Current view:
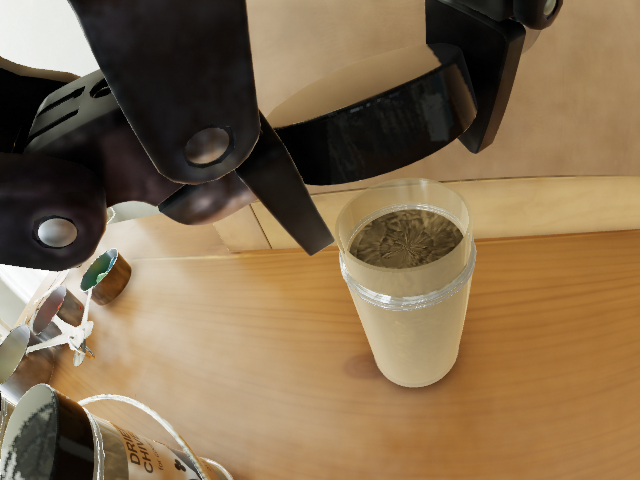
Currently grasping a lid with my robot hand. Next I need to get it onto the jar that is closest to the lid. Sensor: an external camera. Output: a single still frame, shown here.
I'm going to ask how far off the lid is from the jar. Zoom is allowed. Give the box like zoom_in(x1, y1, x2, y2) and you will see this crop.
zoom_in(220, 30, 520, 330)
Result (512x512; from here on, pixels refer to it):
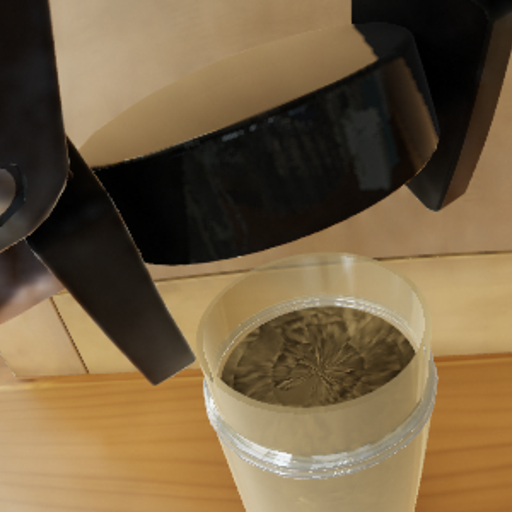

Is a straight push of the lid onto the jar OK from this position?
Not yet. Tilt the lid's upper end 9° right, pivoting on its bottom. Move the lid 2.1 mm right and 2.1 mm to the far side. Then guide it straight on.
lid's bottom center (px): x=268, y=163
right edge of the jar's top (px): x=428, y=301
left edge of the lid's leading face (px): x=118, y=221
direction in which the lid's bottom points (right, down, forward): [0.44, 0.69, 0.57]
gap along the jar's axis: 29.3 mm
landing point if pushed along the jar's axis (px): x=300, y=329
